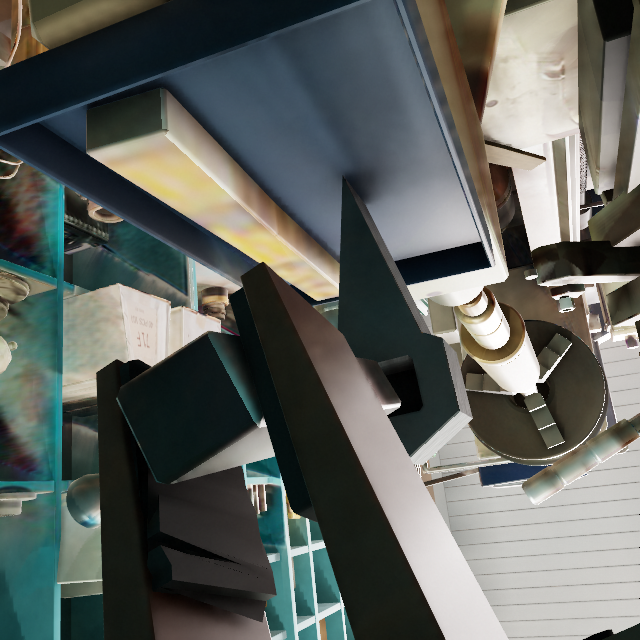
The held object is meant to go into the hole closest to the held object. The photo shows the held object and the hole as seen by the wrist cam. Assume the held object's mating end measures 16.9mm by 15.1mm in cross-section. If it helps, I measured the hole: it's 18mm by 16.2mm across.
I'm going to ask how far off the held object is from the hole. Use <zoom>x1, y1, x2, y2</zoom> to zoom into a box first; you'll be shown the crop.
<zoom>300, 330, 460, 490</zoom>
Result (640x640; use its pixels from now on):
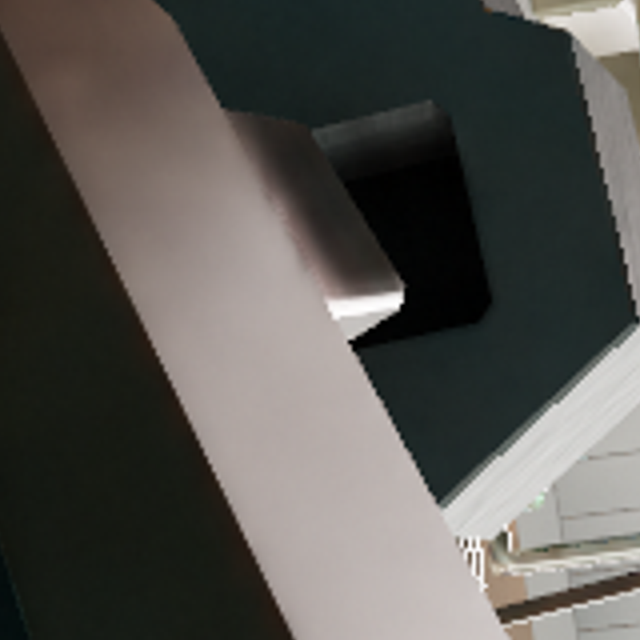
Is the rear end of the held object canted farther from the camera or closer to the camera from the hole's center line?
closer
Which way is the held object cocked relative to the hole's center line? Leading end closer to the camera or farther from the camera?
farther
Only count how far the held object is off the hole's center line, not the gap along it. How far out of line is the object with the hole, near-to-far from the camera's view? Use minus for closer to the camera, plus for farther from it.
+3 mm
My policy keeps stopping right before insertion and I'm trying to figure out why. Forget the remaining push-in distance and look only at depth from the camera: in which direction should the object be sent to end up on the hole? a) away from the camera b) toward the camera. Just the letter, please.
b
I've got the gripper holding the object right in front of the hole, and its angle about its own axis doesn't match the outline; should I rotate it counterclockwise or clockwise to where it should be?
Rotate it 18° clockwise.
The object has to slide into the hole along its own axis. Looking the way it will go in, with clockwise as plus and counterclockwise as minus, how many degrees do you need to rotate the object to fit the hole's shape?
+18°
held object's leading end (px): [258, 268]
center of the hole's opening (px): [349, 235]
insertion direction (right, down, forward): [0.36, 0.22, 0.91]
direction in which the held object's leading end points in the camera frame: [0.31, 0.10, 0.95]
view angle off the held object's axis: 14 deg
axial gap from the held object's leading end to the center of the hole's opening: 8 mm
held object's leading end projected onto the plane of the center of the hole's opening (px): [289, 279]
